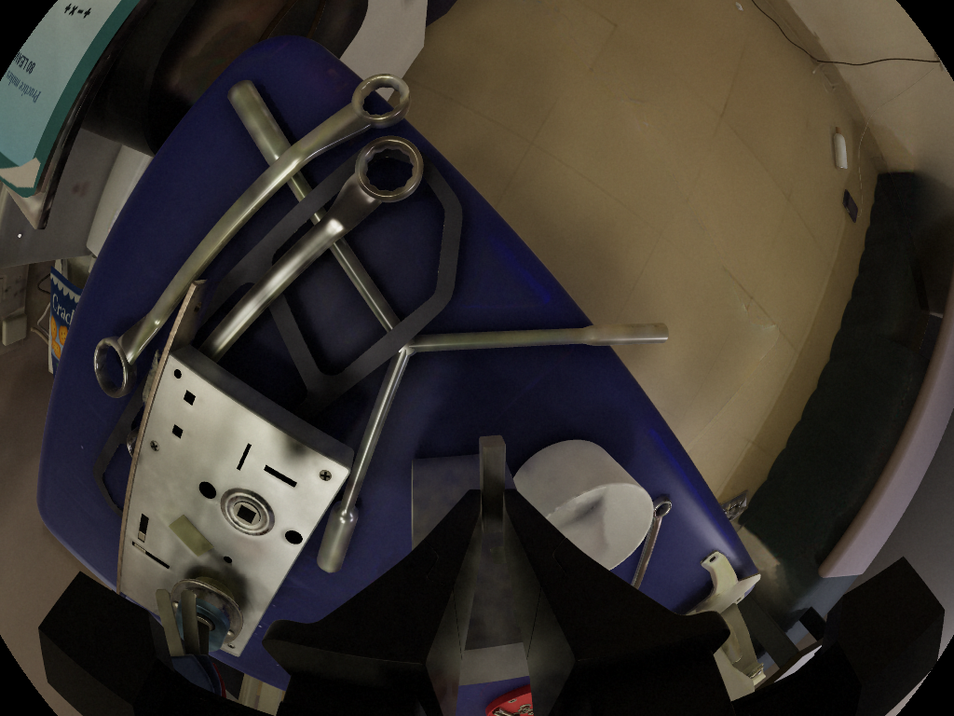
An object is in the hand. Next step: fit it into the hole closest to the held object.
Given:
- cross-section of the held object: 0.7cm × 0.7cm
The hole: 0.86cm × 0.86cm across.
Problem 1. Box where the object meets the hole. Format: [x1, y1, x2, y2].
[440, 450, 600, 610]
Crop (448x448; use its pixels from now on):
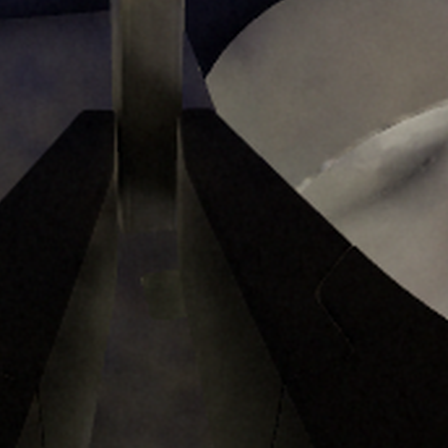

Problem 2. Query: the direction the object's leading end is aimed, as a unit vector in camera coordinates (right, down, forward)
[0.02, 0.97, 0.23]

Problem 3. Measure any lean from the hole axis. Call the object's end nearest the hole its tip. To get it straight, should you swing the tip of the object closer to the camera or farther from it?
farther

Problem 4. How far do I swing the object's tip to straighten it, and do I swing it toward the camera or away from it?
4°, away from the camera

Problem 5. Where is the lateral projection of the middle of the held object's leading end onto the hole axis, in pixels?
[182, 216]

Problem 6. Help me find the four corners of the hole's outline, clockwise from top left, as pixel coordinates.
[139, 273], [205, 265], [220, 311], [151, 321]

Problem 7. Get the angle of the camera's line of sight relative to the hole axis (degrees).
43 degrees

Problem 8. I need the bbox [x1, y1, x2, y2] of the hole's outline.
[139, 265, 220, 321]

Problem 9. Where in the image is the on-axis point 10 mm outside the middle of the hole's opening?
[181, 238]

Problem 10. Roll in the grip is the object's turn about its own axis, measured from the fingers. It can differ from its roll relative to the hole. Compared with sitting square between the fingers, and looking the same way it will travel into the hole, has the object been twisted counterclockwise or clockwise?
counterclockwise

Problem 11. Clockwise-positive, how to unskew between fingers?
+9°

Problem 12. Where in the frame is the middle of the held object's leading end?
[146, 215]

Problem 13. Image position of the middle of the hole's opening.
[179, 292]

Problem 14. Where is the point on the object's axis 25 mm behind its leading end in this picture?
[146, 37]

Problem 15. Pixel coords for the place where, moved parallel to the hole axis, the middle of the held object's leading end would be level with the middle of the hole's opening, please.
[145, 291]

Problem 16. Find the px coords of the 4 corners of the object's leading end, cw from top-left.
[112, 201], [169, 195], [180, 230], [121, 236]

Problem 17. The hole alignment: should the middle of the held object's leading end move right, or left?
right
